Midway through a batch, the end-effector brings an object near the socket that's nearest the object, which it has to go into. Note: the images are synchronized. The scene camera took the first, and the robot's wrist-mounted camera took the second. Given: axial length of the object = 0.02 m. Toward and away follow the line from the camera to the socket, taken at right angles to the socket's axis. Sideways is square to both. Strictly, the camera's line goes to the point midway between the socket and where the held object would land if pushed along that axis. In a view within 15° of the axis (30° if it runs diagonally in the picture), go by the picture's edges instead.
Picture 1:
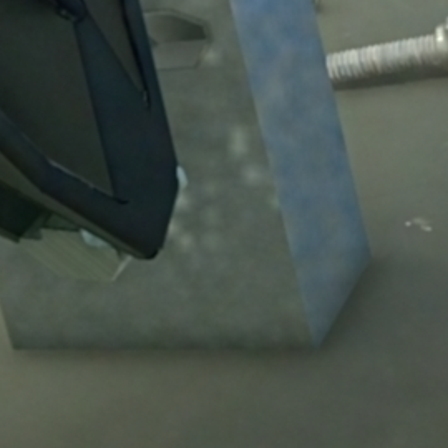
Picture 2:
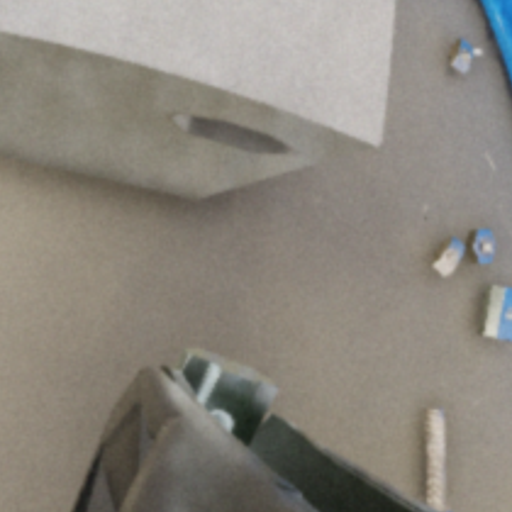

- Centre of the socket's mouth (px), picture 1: (155, 40)
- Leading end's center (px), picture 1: (139, 174)
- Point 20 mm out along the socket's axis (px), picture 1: (108, 89)
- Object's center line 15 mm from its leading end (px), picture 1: (87, 235)
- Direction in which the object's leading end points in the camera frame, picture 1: [0.51, -0.53, 0.68]
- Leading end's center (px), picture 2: (231, 365)
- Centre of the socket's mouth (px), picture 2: (233, 135)
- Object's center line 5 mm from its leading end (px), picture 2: (219, 391)
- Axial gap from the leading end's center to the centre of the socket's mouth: 35.9 mm
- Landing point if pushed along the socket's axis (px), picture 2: (269, 162)
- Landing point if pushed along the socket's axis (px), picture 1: (221, 78)
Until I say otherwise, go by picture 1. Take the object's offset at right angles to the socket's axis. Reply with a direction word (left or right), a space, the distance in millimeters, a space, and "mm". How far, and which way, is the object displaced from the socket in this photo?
right 12.7 mm
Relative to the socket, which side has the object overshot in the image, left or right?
Right
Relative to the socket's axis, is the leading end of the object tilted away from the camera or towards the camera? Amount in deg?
Towards, 16 degrees
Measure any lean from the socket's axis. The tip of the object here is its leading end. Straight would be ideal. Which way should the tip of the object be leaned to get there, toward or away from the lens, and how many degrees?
Away from the lens, 16°
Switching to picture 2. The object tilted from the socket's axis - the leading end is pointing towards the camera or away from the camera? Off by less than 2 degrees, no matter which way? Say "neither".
Towards
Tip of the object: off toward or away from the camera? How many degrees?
Toward, 5°
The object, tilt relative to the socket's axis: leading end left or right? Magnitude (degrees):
Right, 15 degrees
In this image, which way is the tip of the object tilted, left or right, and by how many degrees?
Right, 15 degrees
